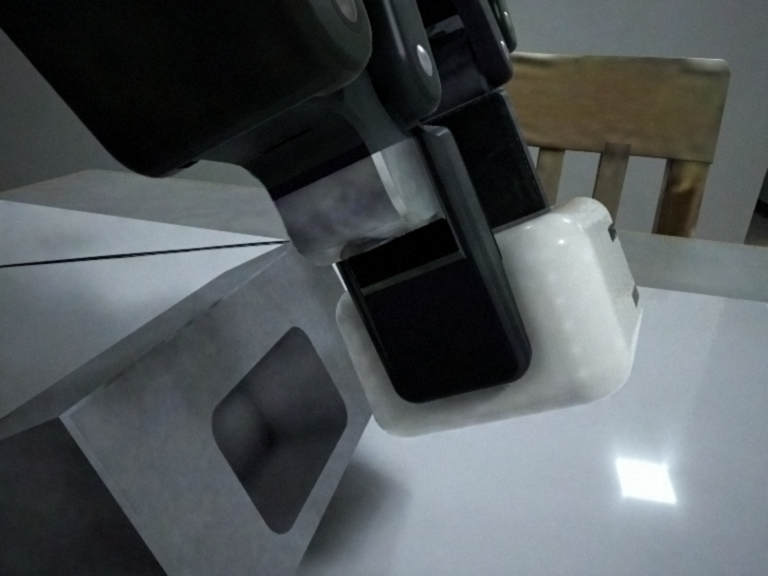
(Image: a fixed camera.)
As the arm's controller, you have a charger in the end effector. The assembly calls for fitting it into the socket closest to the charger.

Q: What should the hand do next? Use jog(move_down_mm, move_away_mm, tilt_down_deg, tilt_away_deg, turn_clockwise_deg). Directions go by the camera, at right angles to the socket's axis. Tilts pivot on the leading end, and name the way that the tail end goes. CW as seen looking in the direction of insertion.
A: jog(8.6, 3.0, -3, 7, -11)

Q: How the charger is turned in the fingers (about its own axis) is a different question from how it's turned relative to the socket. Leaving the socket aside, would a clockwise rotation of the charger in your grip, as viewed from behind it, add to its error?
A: Yes

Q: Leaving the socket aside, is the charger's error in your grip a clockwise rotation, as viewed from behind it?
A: Yes

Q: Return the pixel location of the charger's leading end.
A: (395, 340)

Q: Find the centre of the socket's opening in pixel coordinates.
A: (291, 418)

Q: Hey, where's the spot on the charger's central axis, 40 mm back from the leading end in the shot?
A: (588, 283)

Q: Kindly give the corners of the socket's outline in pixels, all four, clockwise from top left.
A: (298, 319), (352, 416), (280, 547), (201, 420)

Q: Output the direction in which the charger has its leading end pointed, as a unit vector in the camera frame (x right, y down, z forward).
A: [-0.82, 0.29, 0.49]

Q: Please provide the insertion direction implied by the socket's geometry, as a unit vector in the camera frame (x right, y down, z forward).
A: [-0.86, 0.34, 0.37]

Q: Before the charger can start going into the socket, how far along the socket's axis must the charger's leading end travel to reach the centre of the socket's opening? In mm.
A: 32.2 mm

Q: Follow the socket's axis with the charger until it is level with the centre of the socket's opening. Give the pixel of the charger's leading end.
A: (272, 384)
